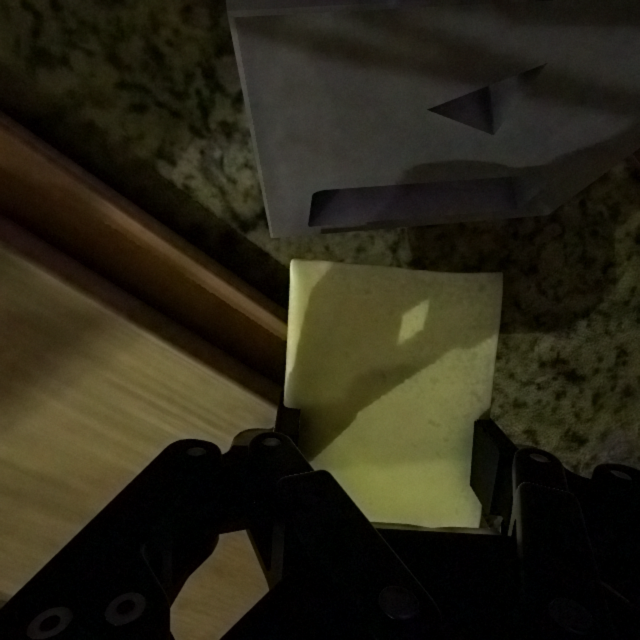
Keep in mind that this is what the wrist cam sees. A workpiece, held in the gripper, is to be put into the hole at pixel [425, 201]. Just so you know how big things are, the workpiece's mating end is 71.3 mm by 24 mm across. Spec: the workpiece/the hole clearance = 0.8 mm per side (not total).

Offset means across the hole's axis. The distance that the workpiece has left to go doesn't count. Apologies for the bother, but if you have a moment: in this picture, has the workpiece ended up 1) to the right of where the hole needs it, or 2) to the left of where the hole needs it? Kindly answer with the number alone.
2

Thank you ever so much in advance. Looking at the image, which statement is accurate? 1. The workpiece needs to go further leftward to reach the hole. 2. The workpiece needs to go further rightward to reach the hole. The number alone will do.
2

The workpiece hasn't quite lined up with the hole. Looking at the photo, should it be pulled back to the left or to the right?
It should be pulled back to the right.

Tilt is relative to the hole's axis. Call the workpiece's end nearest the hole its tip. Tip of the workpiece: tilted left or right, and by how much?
Right by 12°

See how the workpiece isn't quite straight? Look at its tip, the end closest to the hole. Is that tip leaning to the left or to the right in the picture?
Right

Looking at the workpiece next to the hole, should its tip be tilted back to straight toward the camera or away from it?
Its tip should be tilted back away from the camera.

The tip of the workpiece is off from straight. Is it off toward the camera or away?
toward

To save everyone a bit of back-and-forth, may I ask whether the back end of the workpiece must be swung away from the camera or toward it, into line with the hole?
Toward

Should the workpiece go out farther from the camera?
No

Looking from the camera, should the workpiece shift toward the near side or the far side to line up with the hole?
Near side
